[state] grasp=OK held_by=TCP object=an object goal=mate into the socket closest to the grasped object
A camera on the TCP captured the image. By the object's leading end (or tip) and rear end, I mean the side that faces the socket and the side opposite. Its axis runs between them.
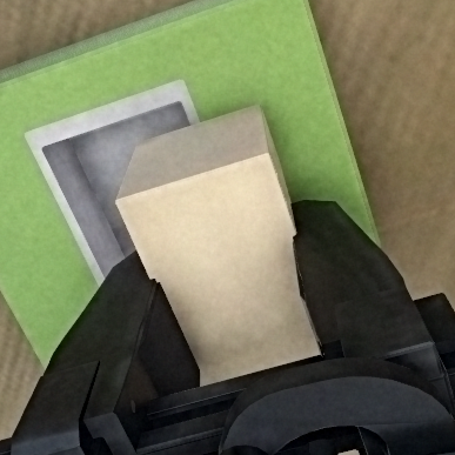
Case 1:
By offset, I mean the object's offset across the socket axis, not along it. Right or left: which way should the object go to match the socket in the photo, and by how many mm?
Left, 18.5 mm
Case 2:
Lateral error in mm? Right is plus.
18.5 mm
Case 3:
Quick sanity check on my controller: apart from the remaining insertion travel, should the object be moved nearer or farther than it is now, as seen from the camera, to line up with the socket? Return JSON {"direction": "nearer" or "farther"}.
{"direction": "farther"}
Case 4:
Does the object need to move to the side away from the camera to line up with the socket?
Yes
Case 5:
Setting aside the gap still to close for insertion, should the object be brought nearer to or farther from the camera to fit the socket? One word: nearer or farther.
farther
